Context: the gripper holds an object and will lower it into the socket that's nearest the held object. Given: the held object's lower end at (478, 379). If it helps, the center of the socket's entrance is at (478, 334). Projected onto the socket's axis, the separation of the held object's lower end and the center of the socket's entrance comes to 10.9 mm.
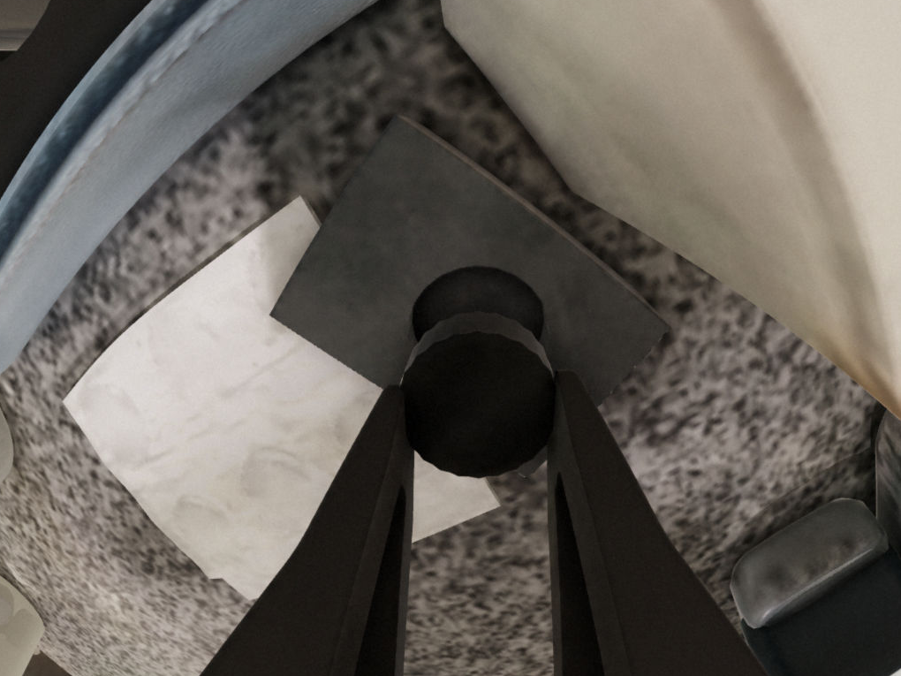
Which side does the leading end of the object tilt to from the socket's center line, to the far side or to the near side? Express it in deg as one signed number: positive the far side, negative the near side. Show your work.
If it were straight, the object would be seen about 27° from end-on
It's seen about 23° from end-on
Its rear end leans 27 - 23 = 4° to the near side, so its leading end points to the far side
Answer: 4
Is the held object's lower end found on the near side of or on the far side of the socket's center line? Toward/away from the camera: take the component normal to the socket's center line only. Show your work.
Leading end at (478, 379), socket at (478, 334)
Gap along the axis ≈ 10.9 mm
Pushed straight in, it lands at (478, 354)
Its miss has a component of 19.2 px to the far side
Scale that way ≈ 4.73 px/mm
Offset = 19.2 / 4.73 = 4.1 mm
Answer: far side
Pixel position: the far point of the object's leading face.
(479, 442)
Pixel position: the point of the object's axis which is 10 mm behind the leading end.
(478, 404)
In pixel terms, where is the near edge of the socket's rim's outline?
(476, 265)
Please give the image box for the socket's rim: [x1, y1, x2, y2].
[407, 265, 549, 397]
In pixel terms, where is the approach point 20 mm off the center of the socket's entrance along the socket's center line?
(479, 382)
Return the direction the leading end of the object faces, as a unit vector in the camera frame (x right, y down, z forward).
[0.02, -0.39, 0.92]
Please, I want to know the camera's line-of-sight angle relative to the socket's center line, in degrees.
22
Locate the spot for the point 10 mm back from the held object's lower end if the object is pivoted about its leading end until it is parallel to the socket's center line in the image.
(479, 407)
